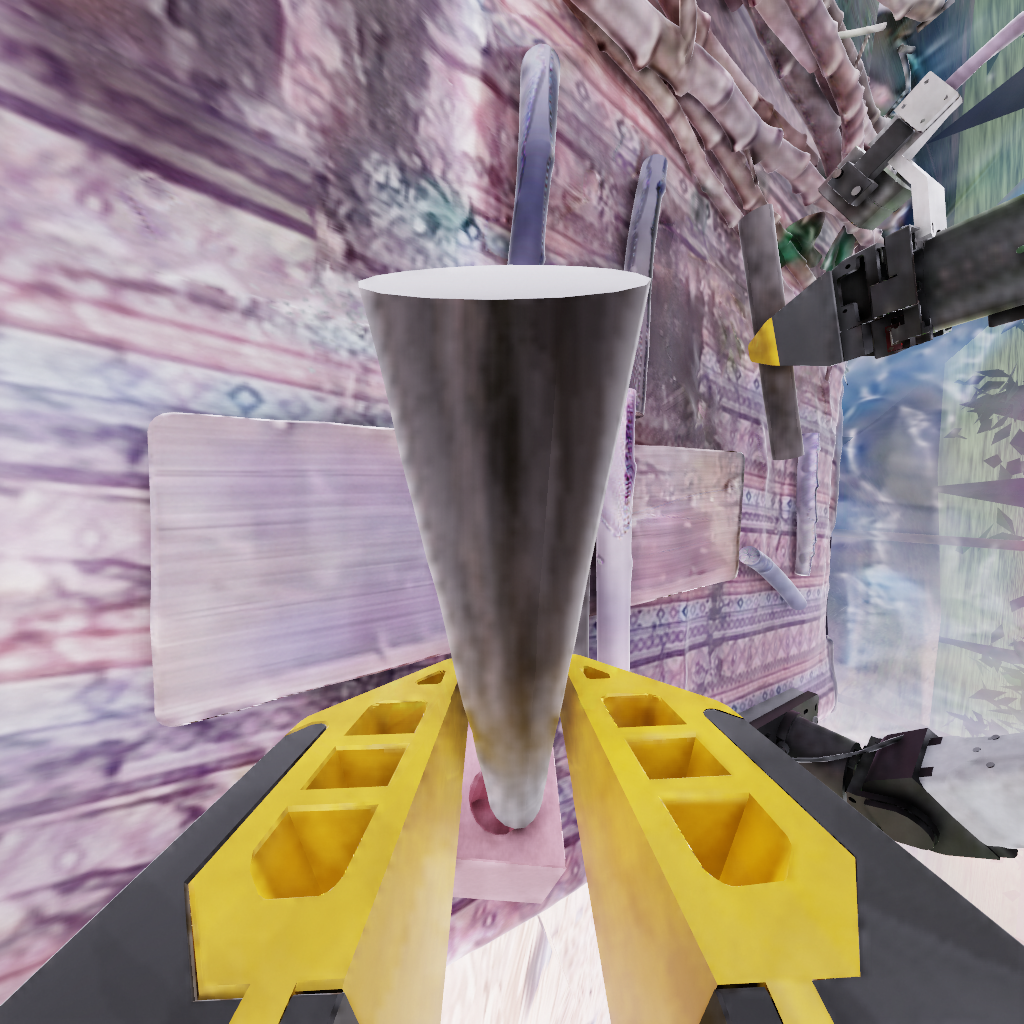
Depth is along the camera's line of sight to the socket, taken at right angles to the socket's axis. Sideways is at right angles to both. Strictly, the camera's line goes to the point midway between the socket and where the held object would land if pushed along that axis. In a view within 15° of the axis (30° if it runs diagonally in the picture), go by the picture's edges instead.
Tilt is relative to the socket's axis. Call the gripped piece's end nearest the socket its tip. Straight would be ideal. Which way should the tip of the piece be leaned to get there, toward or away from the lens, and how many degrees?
Toward the lens, 18°

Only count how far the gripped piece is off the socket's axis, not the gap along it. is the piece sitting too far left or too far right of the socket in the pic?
too far right

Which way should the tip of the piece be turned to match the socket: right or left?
Left
